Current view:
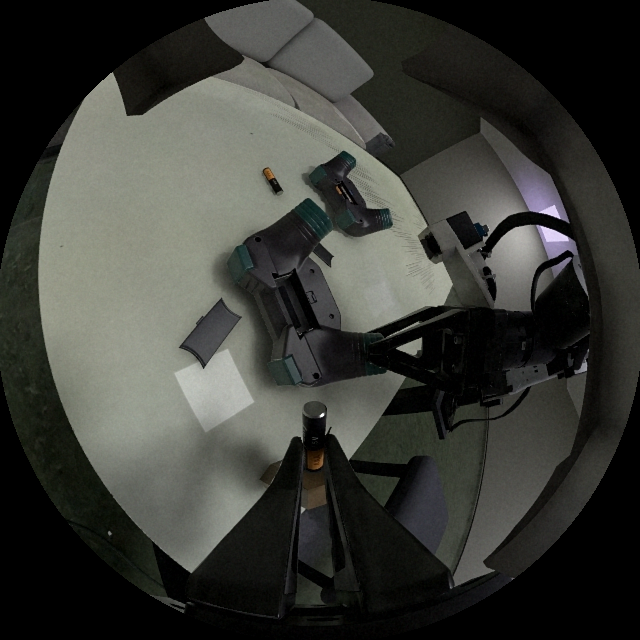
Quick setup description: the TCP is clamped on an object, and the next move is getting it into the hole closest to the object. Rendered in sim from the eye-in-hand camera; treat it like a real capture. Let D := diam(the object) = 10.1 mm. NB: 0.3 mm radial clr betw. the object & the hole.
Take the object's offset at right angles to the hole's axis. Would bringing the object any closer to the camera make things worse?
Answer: Yes
